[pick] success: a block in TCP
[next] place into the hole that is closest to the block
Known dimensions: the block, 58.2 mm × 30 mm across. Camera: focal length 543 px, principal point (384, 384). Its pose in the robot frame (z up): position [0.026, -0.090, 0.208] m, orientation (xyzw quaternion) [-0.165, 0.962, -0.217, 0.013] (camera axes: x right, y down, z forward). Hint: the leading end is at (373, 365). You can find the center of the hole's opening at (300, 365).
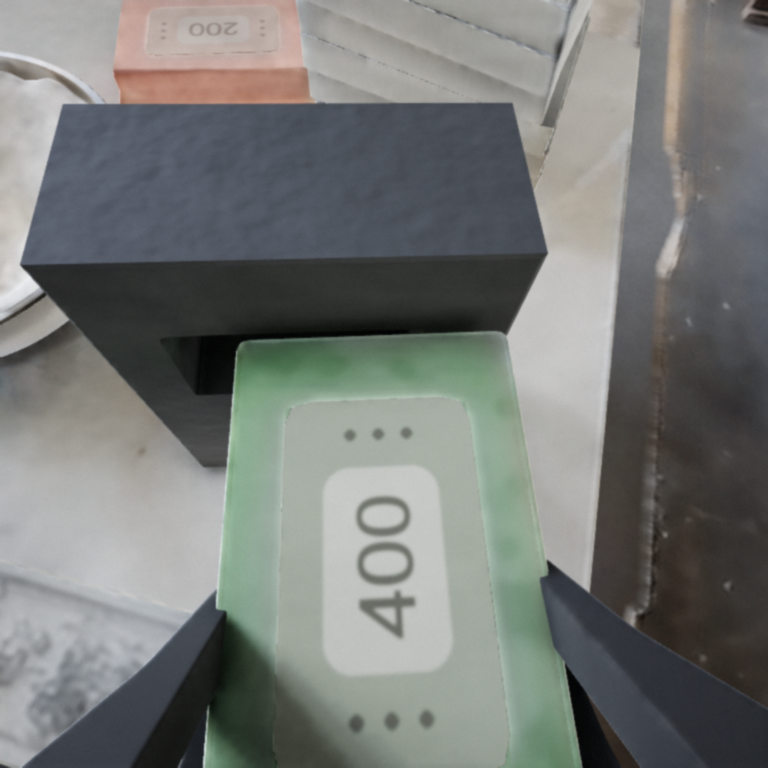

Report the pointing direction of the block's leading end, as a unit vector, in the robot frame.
[0.37, -0.93, -0.02]
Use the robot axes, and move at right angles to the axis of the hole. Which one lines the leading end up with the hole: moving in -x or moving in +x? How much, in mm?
16.4 mm +x
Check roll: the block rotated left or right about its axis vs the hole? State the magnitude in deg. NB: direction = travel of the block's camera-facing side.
2 degrees left
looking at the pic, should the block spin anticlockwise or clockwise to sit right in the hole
clockwise
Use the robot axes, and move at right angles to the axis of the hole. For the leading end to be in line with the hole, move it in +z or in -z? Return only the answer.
-z
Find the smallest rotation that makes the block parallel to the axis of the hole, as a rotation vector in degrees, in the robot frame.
[-1, 0, 1]
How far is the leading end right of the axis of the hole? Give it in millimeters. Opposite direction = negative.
17.7
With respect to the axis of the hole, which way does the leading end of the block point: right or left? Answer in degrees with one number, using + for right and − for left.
1
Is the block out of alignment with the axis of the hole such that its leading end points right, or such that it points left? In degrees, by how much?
1 degree right
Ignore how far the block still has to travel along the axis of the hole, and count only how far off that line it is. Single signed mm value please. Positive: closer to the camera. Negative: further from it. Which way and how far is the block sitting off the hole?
7.4
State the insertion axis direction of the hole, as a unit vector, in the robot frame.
[0.38, -0.92, 0.00]
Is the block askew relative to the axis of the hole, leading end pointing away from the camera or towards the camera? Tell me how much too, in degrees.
1 degree away
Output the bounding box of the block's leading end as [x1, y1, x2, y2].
[236, 327, 507, 396]
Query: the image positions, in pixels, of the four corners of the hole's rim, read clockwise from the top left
(156, 337), (427, 328), (413, 386), (195, 395)
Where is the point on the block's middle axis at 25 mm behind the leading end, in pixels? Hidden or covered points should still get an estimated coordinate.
(378, 466)
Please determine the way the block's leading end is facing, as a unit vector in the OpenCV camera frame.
[-0.05, -0.90, 0.44]
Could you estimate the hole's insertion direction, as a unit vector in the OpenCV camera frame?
[-0.06, -0.91, 0.42]
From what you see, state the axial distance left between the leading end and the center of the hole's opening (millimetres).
4.4
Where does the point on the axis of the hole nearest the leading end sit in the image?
(300, 380)
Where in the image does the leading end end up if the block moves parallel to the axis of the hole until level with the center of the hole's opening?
(372, 349)
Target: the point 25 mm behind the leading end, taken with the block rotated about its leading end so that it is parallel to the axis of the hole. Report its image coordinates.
(379, 467)
